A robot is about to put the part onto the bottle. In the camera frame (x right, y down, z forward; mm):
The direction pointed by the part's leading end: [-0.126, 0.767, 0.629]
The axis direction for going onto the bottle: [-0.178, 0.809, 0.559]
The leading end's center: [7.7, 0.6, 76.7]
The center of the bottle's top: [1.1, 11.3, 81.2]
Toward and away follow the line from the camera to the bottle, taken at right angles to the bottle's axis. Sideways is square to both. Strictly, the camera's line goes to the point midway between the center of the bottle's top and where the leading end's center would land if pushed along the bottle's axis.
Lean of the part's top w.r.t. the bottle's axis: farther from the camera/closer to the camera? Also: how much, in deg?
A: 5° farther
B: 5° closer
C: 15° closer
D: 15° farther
B
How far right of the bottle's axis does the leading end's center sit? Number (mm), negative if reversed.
3.8
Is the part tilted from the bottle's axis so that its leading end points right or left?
right
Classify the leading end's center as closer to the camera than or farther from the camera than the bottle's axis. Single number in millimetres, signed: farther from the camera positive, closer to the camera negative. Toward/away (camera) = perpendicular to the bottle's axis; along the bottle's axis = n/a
3.2
